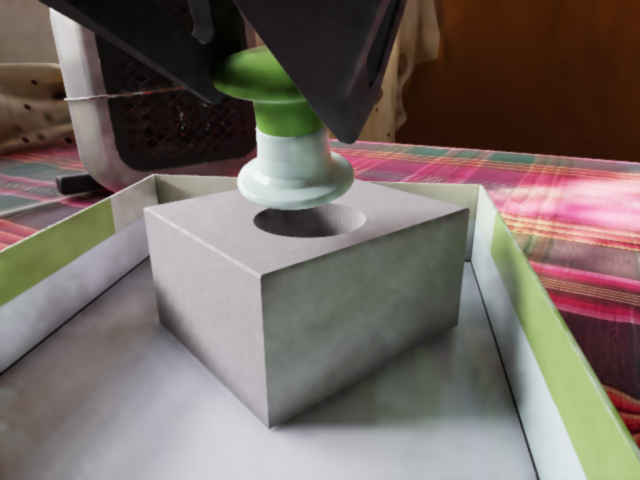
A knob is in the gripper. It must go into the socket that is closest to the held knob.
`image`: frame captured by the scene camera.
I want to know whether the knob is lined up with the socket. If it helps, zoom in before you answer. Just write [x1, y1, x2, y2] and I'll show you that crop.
[140, 0, 460, 320]
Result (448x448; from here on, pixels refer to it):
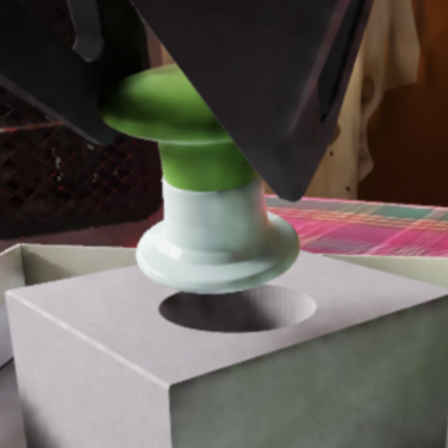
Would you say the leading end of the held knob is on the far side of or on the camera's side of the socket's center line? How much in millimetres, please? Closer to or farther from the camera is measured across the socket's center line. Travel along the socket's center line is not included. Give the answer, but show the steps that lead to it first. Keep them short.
Lower end at x=218, y=252, socket at x=237, y=305
Gap along the axis ≈ 14.0 mm
Pushed straight in, it lands at x=220, y=321
Its miss has a component of 16.0 px towards the camera
Scale that way ≈ 1.59 px/mm
Offset = 16.0 / 1.59 = 10.1 mm
Answer: Camera's side, 10.1 mm
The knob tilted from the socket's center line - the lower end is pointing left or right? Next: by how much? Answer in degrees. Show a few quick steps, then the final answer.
Lower end at x=218, y=252
20 mm back along its center line: x=210, y=150
If it were straight, that would be at x=216, y=143
The difference has a component of 5.5 px left
At about 5.66 px/mm, that's 5.5 / 5.66 = 1.0 mm
Its rear end leans asin(1.0 / 20) = 3° that way, so its lower end points right
Answer: Right, 3°
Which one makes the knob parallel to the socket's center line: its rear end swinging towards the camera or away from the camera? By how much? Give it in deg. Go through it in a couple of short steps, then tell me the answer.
If it were straight, the knob would be seen about 76° from end-on
It's seen about 61° from end-on
Its rear end leans 76 - 61 = 15° towards the camera, so its lower end points away from the camera
Answer: Away, 15°
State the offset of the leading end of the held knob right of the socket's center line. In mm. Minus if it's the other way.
-3.5
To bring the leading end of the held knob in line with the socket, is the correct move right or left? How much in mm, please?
Right, 3.5 mm
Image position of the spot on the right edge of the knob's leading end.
x=300, y=247
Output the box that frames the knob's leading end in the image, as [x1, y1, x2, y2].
[137, 216, 300, 295]
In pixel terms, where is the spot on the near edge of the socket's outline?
x=239, y=332
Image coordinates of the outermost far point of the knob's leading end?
x=218, y=216
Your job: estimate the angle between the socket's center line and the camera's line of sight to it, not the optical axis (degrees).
72°
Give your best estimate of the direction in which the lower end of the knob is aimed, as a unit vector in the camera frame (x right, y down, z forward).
[0.05, 0.81, 0.58]
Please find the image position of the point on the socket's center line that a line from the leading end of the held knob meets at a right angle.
x=236, y=239
